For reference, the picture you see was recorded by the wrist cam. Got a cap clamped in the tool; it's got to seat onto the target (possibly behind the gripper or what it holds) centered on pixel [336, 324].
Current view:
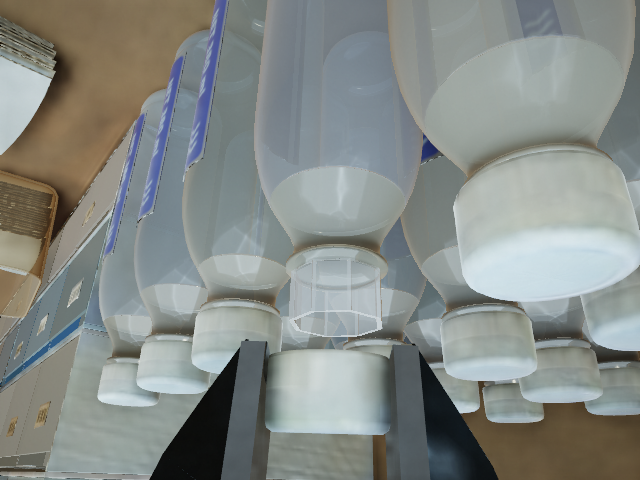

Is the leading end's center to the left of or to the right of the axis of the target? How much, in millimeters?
2 mm left
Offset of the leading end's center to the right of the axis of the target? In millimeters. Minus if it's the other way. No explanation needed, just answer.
-2
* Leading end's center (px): [328, 359]
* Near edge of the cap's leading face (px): [328, 348]
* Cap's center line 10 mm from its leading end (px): [327, 398]
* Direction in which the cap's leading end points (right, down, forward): [0.03, -0.93, 0.37]
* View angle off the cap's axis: 82°
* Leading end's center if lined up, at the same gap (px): [335, 361]
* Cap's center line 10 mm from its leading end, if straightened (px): [328, 398]
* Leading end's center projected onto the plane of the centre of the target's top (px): [329, 321]
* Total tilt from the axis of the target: 5°
